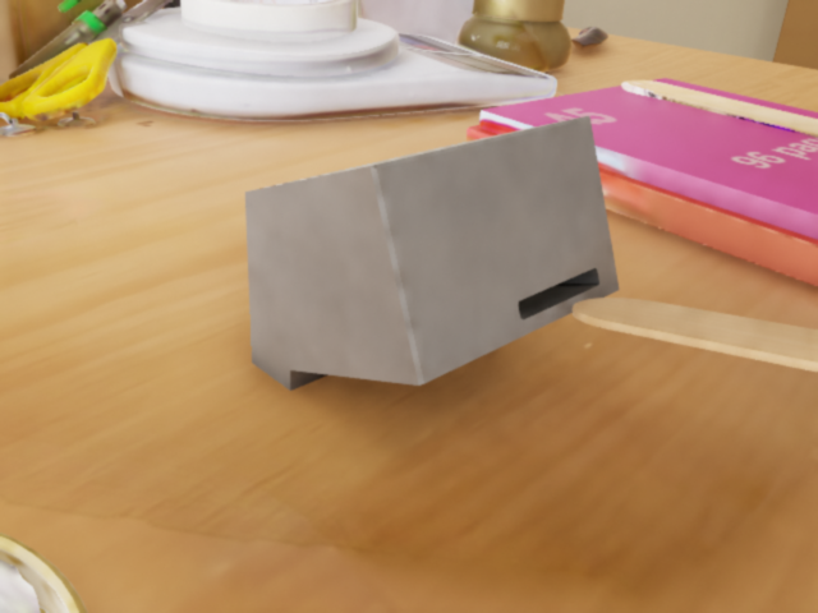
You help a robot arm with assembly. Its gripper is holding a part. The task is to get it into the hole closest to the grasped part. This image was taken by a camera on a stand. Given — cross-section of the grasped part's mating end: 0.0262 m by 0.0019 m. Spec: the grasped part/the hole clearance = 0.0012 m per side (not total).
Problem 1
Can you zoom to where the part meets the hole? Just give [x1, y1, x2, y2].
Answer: [360, 110, 770, 520]
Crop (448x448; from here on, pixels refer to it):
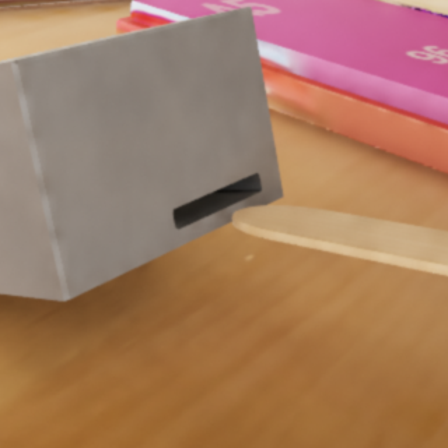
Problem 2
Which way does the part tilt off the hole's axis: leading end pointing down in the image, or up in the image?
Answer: up
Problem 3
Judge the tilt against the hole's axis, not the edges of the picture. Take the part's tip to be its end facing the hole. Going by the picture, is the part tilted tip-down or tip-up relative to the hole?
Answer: tip-up
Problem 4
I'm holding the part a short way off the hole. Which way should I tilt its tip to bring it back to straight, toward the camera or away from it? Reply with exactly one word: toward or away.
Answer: away
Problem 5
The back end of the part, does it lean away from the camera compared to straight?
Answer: Yes
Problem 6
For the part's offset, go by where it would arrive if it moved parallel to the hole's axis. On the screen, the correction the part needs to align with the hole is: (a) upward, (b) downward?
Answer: (a) upward
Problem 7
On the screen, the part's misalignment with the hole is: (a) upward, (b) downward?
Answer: (b) downward
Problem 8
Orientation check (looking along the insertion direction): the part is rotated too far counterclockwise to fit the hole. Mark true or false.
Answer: False
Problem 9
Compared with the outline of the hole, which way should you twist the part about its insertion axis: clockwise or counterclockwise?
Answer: Twist it counterclockwise.
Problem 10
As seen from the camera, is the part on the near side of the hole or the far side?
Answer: far
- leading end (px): [240, 212]
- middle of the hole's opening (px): [219, 199]
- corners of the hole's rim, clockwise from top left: [171, 209], [259, 171], [262, 191], [176, 230]
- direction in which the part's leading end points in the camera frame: [-0.78, -0.17, 0.61]
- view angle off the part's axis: 64°
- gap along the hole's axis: 0.0030 m
